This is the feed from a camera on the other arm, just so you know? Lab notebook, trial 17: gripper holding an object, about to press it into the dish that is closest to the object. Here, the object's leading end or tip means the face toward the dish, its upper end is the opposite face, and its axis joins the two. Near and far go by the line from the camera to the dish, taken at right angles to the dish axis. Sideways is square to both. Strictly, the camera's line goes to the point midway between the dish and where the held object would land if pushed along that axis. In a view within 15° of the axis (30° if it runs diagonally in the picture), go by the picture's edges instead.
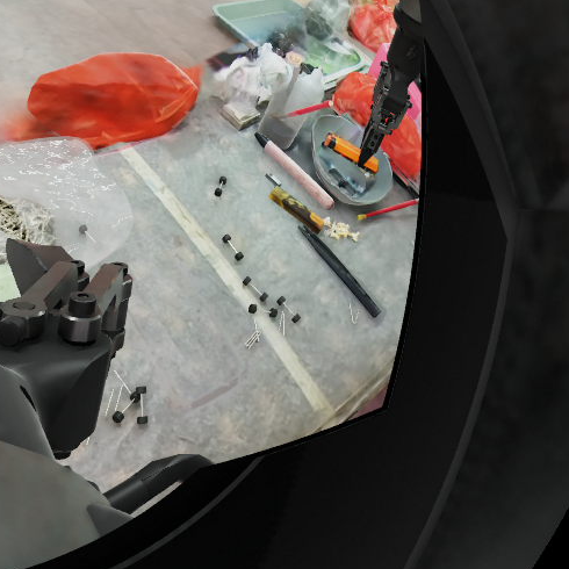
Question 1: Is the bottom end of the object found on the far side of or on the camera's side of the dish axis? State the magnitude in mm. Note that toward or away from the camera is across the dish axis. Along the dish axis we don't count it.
Hard to tell from this view: probably between 4.0 mm to the camera's side and 10.0 mm to the far side. I'd look again from closer, or from another side.
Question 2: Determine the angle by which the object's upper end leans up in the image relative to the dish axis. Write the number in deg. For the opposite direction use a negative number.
-0.2
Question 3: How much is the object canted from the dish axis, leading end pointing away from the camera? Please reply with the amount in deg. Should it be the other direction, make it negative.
0.3
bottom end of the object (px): [350, 155]
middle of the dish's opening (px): [351, 156]
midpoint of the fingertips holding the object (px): [359, 161]
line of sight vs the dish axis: 61.7°
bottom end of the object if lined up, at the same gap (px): [351, 156]
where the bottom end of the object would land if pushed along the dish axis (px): [350, 156]
